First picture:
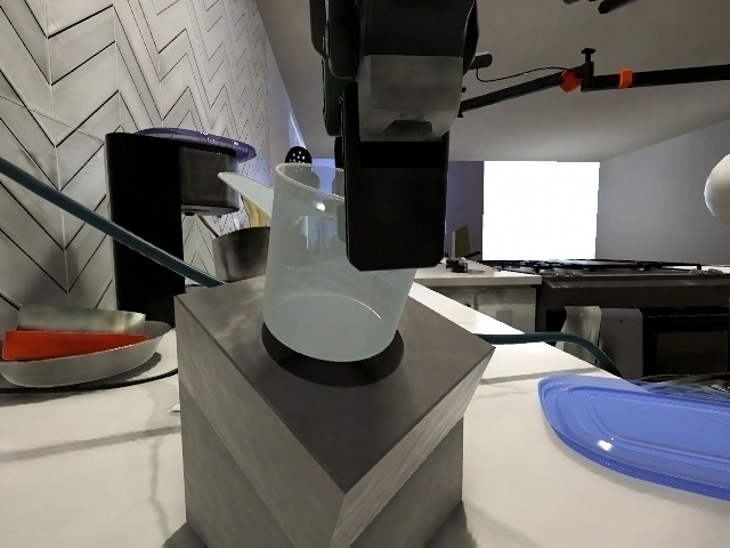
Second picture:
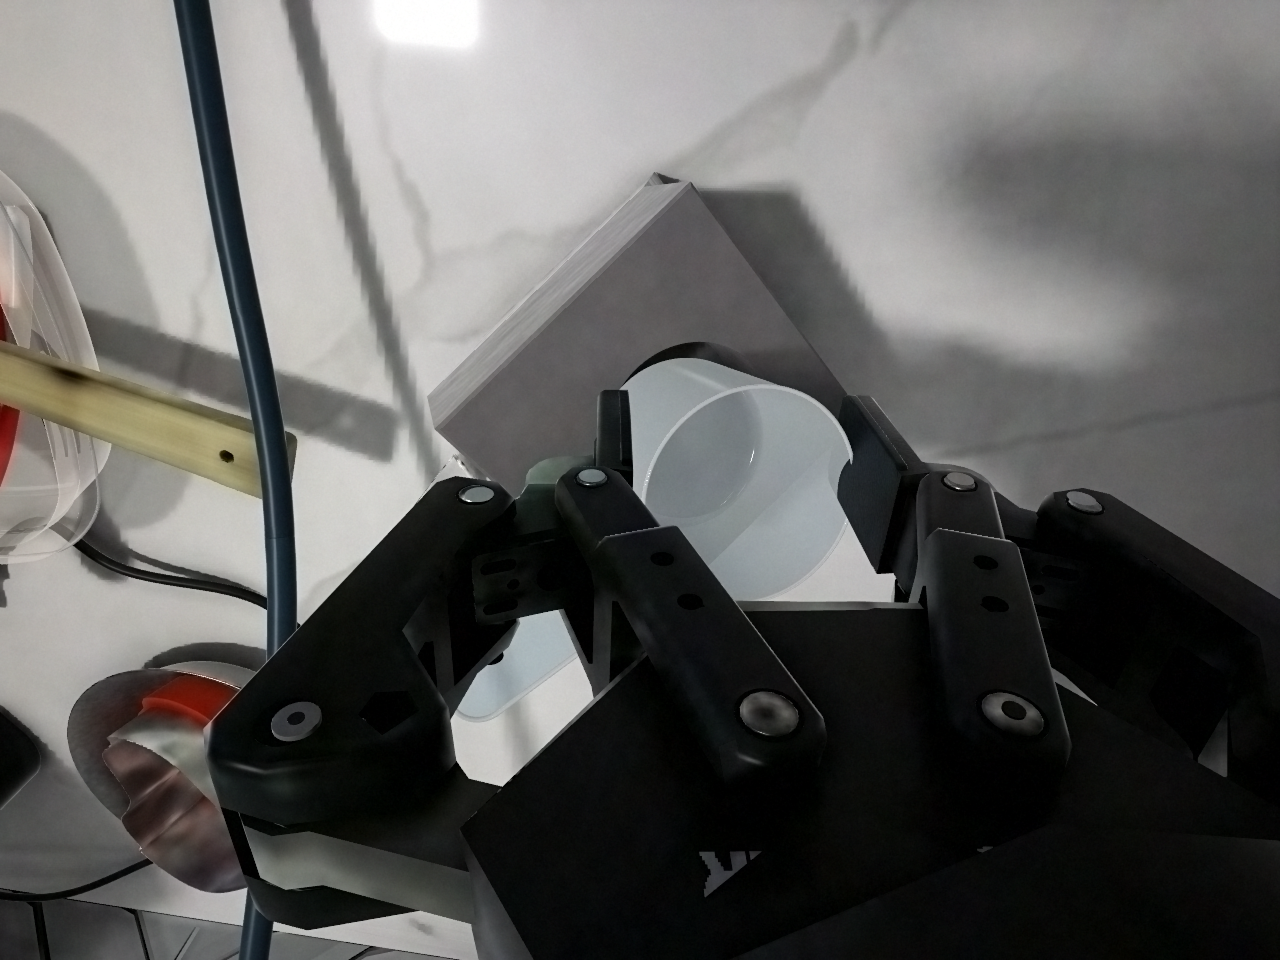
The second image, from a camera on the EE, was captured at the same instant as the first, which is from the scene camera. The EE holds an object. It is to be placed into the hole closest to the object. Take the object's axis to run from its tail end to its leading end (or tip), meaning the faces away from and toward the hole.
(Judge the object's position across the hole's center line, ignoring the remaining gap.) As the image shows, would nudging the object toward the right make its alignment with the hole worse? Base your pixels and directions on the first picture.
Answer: No
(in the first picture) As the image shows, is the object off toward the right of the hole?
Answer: No
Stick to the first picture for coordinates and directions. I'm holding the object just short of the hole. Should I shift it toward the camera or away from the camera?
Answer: I should shift it toward the camera.
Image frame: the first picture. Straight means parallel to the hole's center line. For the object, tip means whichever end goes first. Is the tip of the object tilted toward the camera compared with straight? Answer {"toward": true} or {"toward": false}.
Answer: {"toward": true}
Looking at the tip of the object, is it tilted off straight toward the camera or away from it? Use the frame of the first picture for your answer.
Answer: Toward
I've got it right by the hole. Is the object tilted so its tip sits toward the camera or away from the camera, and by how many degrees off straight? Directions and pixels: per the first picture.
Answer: Tip toward the camera, 2°
